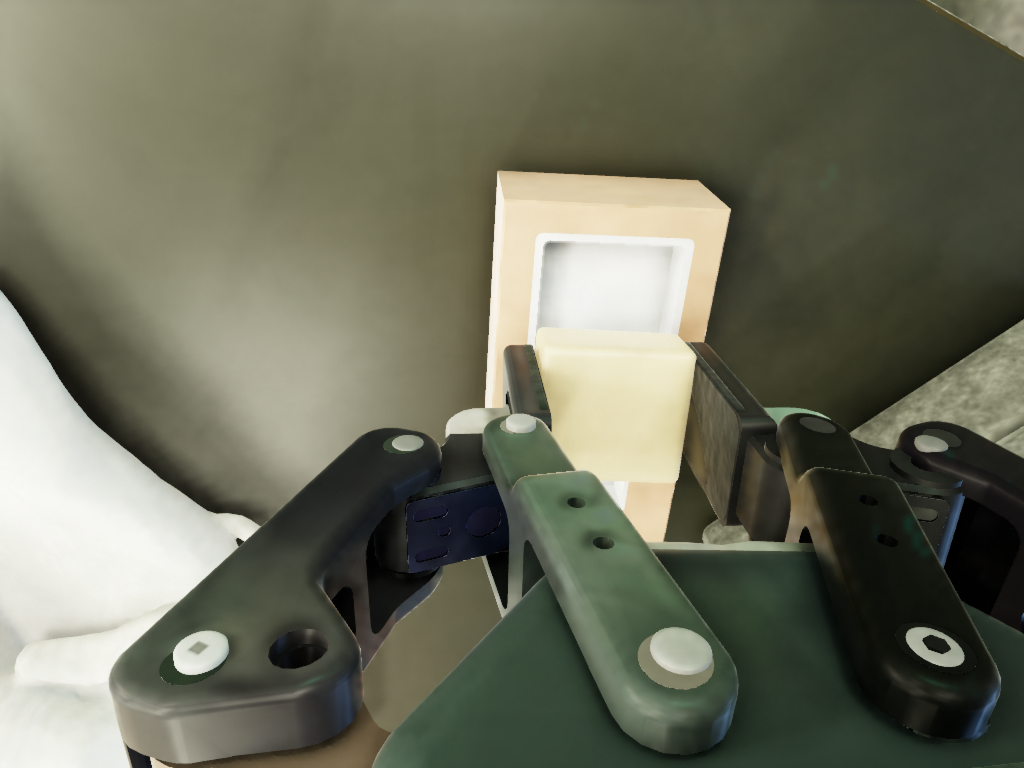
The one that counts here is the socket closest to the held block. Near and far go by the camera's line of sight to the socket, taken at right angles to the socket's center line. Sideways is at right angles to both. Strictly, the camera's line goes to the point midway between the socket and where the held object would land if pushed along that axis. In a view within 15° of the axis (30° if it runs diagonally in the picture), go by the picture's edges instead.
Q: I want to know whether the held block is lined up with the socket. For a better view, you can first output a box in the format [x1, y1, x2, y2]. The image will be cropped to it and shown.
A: [440, 180, 760, 500]
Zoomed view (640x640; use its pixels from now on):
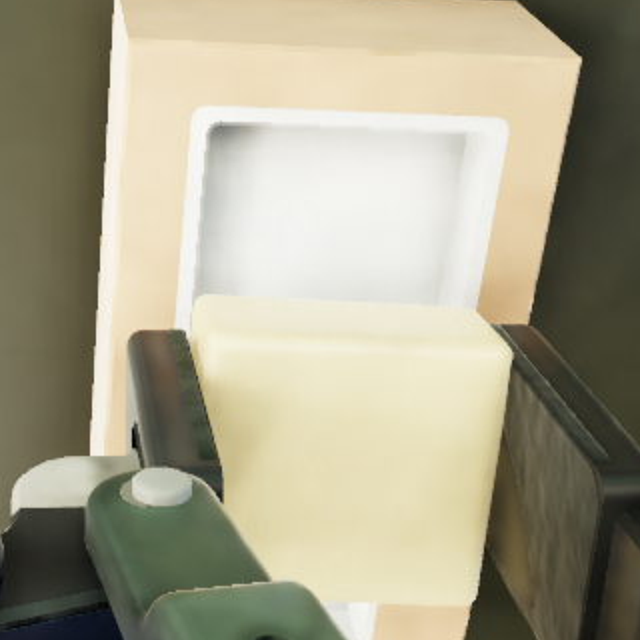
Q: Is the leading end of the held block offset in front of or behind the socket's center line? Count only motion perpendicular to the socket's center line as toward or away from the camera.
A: Behind
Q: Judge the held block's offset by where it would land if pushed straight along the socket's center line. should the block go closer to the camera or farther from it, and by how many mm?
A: closer to the camera, 11.6 mm
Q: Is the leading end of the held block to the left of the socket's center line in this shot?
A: Yes
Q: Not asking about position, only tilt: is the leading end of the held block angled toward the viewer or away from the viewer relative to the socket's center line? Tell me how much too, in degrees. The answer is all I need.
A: 9 degrees away
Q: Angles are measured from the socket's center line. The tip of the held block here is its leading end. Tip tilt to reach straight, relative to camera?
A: 9° toward the camera.
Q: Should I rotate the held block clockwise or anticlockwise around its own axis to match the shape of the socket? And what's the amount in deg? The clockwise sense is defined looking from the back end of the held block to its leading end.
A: 1 degree anticlockwise
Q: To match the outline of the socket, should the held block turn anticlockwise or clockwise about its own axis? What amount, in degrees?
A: 1 degree anticlockwise
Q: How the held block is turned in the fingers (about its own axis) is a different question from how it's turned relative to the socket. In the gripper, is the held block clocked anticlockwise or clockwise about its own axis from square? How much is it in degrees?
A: 2 degrees clockwise
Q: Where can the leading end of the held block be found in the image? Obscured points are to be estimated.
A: (322, 424)
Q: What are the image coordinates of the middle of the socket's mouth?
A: (334, 252)
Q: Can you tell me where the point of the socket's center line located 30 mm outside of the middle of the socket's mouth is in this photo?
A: (386, 366)
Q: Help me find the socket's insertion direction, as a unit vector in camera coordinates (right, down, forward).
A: [-0.07, -0.48, 0.88]
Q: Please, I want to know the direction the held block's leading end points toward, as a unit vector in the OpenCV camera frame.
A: [-0.06, -0.34, 0.94]
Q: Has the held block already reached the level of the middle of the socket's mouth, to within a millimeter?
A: No
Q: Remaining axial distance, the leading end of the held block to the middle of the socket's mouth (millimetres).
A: 16.8 mm
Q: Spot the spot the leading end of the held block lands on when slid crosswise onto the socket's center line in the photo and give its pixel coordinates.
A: (361, 312)
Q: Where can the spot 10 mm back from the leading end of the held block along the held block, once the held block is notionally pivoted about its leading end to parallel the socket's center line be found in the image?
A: (337, 469)
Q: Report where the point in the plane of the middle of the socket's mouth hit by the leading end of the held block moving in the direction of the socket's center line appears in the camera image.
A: (299, 358)
